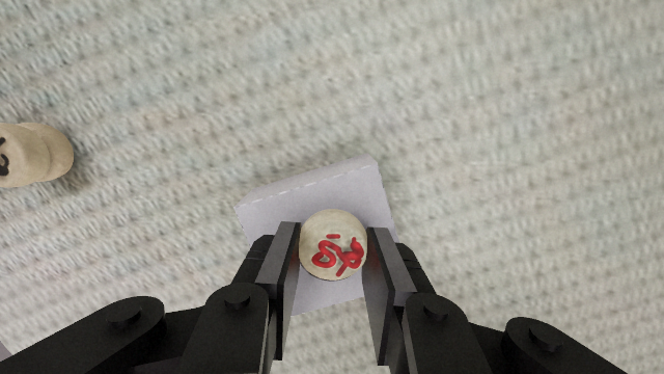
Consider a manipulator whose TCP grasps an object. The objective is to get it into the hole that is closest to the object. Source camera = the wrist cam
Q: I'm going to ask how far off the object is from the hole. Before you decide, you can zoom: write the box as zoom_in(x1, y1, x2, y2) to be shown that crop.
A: zoom_in(250, 110, 440, 300)
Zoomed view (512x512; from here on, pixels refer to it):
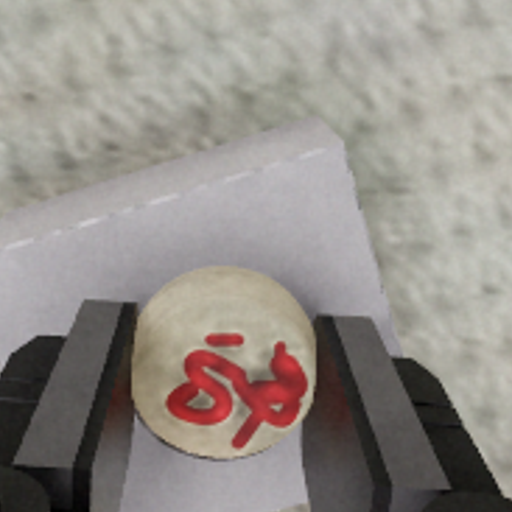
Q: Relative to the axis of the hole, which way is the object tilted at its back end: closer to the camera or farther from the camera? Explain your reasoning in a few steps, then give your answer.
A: Leading end at (223, 340)
10 mm back along its center line: (223, 381)
If it were straight, that would be at (223, 373)
The difference has a component of 8.2 px farther from the camera
At about 7.31 px/mm, that's 8.2 / 7.31 = 1.1 mm
Its back end leans asin(1.1 / 10) = 6° that way, so its leading end points closer to the camera
Final answer: farther
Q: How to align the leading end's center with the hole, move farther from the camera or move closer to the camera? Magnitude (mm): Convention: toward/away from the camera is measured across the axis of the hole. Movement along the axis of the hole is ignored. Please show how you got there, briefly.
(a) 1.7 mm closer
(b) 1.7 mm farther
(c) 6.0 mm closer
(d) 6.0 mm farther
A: Leading end at (223, 340), hole at (219, 375)
Gap along the axis ≈ 1.7 mm
Pushed straight in, it lands at (223, 335)
Its miss has a component of 39.5 px closer to the camera
Scale that way ≈ 6.56 px/mm
Offset = 39.5 / 6.56 = 6.0 mm
Final answer: d
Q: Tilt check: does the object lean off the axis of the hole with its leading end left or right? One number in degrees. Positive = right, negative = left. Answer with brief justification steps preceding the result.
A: Leading end at (223, 340)
10 mm back along its center line: (223, 381)
If it were straight, that would be at (223, 373)
The difference has a component of 0.5 px left
At about 7.97 px/mm, that's 0.5 / 7.97 = 0.1 mm
Its back end leans asin(0.1 / 10) = 1° that way, so its leading end points right
Final answer: 1
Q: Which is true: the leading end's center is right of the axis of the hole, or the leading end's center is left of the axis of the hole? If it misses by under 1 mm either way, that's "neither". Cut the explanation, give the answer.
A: neither
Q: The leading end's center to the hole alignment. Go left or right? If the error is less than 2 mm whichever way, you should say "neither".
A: neither
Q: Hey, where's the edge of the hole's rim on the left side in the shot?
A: (123, 375)
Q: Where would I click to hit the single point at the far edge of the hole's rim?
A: (220, 460)
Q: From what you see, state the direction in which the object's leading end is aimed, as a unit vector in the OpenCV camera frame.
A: [0.00, -0.35, 0.94]
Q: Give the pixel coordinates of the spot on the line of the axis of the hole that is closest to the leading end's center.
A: (219, 380)
